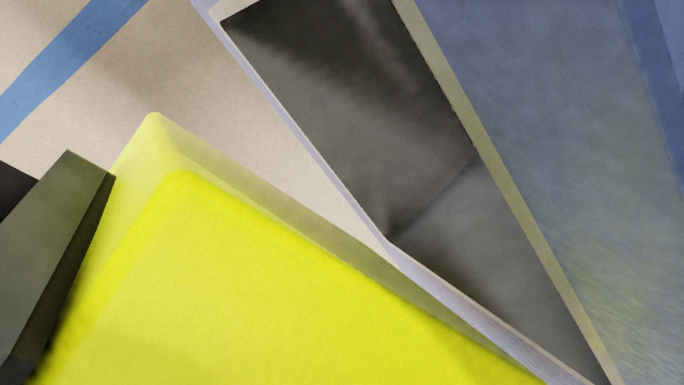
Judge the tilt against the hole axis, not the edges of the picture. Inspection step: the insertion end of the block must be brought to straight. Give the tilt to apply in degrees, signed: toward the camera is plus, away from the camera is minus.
-7°
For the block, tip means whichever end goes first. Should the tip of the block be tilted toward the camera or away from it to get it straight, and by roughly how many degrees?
Away from the camera, 7°
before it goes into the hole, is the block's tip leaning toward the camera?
yes
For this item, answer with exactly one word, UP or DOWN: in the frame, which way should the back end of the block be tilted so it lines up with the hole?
UP
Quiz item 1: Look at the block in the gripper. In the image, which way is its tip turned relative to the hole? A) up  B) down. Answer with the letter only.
A
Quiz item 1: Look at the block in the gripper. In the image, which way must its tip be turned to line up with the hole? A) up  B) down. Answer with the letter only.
B
